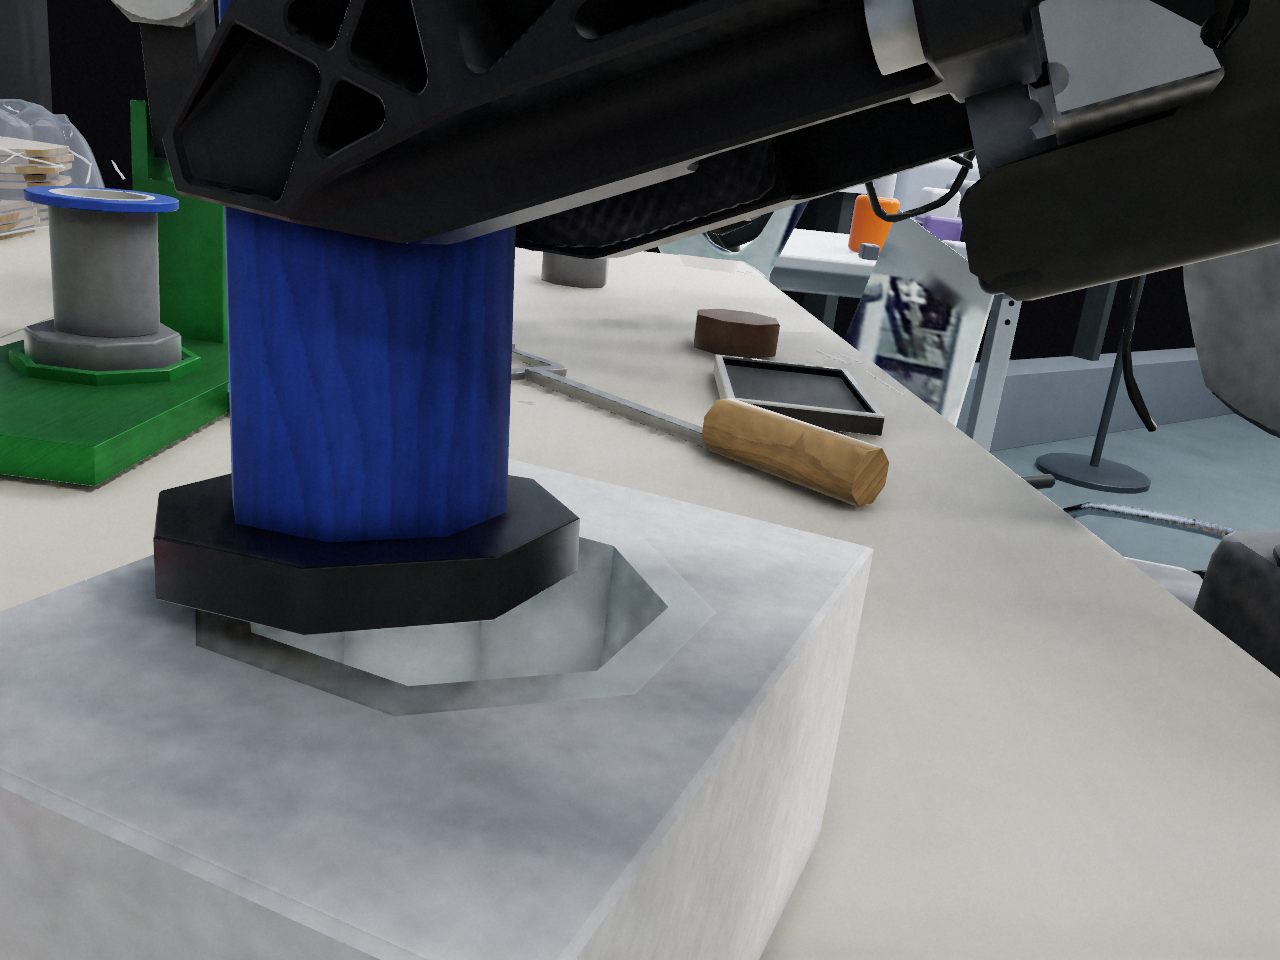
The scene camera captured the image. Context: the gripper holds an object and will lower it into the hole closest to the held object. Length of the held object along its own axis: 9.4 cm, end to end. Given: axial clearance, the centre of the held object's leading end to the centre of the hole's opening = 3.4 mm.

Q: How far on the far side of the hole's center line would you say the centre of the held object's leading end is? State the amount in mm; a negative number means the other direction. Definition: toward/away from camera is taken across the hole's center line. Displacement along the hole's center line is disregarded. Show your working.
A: Leading end at x=369, y=560, hole at x=456, y=583
Gap along the axis ≈ 3.4 mm
Pushed straight in, it lands at x=368, y=586
Its miss has a component of 5.7 px nearer to the camera
Scale that way ≈ 3.35 px/mm
Offset = 5.7 / 3.35 = 1.7 mm
Answer: -1.7
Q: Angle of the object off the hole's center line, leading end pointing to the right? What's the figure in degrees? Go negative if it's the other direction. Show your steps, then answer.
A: Leading end at x=369, y=560
30 mm back along its center line: x=369, y=306
If it were straight, that would be at x=378, y=310
The difference has a component of 10.2 px to the left
At about 9.2 px/mm, that's 10.2 / 9.2 = 1.1 mm
Its top leans asin(1.1 / 30) = 2° that way, so its leading end points to the right
Answer: 2
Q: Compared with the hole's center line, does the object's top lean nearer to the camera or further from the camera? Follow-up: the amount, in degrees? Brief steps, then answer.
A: If it were straight, the object would be seen about 67° from end-on
It's seen about 72° from end-on
Its top leans 72 - 67 = 5° further from the camera, so its leading end points nearer to the camera
Answer: further, 5°
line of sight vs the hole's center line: 66°
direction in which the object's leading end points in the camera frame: [-0.06, 0.97, 0.23]
